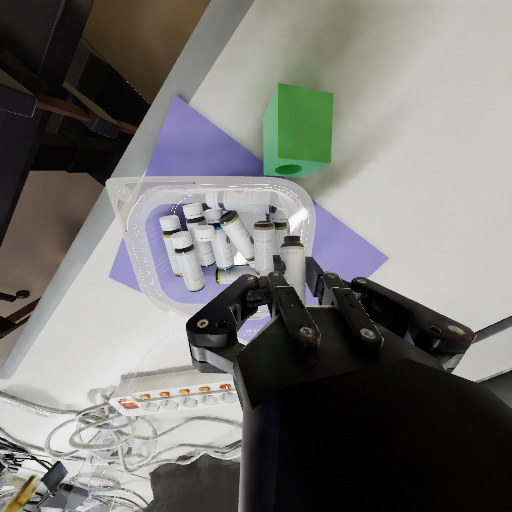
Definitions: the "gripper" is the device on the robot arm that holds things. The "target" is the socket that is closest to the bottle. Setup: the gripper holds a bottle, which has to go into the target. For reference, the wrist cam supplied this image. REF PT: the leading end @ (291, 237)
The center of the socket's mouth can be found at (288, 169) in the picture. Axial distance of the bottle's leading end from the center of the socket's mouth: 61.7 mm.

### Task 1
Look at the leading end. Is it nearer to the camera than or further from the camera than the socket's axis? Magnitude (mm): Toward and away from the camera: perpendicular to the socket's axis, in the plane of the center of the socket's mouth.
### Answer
Can't tell exactly from this view: probably between 2.0 mm nearer and 9.0 mm further. I'd look again from closer, or from another side.
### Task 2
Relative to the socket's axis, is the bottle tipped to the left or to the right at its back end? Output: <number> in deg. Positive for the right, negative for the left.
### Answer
+1
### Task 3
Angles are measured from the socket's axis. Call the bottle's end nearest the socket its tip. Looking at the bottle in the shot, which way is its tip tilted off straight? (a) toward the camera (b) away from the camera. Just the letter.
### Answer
b
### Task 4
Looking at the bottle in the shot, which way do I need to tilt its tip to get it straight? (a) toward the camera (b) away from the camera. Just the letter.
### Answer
a
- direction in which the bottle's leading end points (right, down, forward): [0.01, -0.99, 0.13]
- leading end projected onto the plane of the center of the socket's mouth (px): (292, 170)
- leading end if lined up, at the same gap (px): (287, 237)
